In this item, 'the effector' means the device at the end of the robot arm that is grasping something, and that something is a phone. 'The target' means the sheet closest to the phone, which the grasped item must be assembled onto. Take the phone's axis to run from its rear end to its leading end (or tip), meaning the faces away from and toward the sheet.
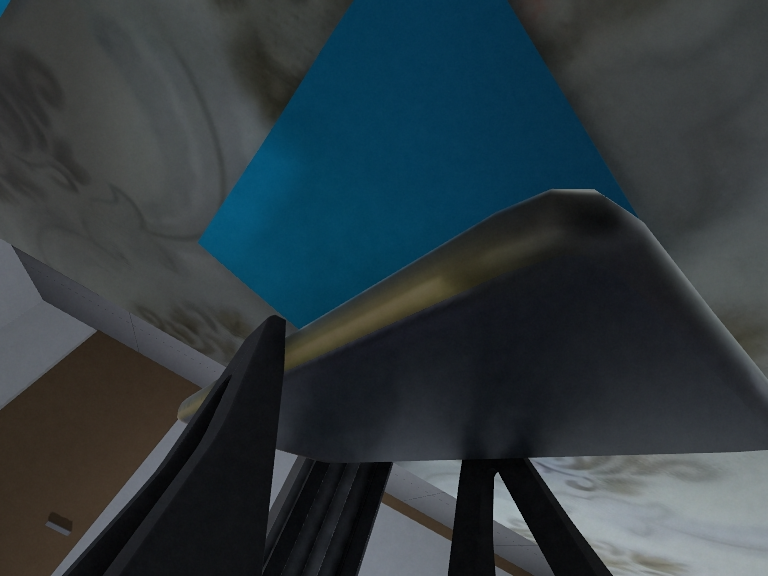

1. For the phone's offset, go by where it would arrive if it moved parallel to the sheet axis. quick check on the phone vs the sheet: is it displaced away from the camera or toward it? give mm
away from the camera, 14.7 mm
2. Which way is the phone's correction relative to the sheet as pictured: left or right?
Left
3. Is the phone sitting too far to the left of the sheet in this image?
No
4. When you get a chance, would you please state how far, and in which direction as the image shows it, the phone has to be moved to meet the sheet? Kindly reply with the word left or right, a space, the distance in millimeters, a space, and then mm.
left 24.4 mm
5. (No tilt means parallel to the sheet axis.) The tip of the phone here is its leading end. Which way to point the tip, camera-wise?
Away from the camera.
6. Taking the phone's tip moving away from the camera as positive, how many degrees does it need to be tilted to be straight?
6.9°
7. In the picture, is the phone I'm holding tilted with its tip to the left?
Yes
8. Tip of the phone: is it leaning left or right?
Left.
